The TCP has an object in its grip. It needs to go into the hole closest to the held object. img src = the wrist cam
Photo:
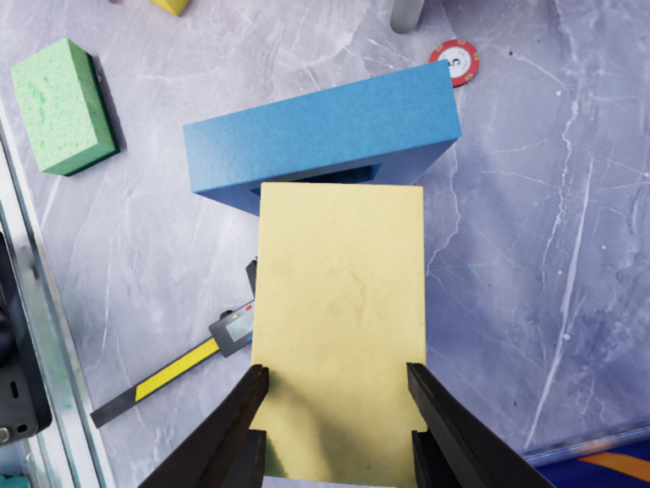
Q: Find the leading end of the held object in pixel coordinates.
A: (340, 191)
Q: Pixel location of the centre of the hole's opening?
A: (316, 184)
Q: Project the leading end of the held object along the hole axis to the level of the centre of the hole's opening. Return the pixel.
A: (336, 168)
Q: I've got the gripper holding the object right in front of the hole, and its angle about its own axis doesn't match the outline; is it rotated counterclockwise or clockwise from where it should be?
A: It's rotated 5° clockwise from where it should be.
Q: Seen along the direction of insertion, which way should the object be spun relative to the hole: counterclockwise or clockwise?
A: It should be spun counterclockwise.
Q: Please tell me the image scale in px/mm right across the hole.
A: 1.8
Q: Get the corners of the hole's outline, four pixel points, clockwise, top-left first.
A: (248, 189), (381, 162), (374, 179), (266, 200)
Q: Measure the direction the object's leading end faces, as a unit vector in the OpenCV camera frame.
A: [0.03, -1.00, 0.09]
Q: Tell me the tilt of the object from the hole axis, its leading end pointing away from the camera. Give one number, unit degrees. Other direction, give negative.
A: 3
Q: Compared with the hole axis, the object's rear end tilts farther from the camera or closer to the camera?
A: closer
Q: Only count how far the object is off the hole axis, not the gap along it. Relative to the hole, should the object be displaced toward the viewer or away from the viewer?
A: Away from the viewer
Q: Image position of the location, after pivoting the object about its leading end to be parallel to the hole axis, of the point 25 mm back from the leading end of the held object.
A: (348, 243)
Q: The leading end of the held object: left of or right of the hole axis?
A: right
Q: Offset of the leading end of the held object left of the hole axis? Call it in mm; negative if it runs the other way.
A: -11.5
